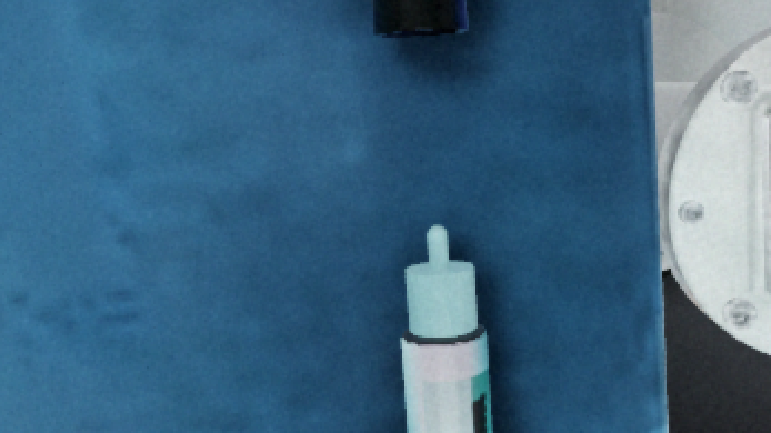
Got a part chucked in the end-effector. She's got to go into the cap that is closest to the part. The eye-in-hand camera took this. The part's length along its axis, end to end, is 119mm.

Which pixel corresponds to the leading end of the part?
(436, 225)

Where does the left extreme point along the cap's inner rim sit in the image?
(379, 36)

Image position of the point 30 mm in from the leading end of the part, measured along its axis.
(447, 383)

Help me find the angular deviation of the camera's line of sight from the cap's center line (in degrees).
86.2°

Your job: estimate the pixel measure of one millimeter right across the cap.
5.9

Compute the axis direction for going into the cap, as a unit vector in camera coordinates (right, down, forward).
[-0.07, -0.97, -0.22]

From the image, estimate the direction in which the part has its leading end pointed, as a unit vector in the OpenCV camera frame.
[-0.06, -0.99, -0.15]

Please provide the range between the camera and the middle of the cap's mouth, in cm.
12.3 cm

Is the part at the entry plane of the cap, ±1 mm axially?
No

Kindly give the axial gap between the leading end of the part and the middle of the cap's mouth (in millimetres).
33.5 mm

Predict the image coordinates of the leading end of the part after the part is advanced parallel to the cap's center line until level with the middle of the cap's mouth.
(422, 33)

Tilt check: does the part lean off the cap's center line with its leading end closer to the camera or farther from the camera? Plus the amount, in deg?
Farther, 3.7°

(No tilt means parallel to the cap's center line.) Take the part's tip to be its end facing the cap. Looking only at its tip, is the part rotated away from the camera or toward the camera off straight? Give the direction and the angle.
Away from the camera, 3.7°

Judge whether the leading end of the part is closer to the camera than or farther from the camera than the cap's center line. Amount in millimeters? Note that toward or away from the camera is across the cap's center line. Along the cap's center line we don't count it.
Unclear from this view: probably between 20.0 mm closer and 3.0 mm farther. A closer look or another angle would help.
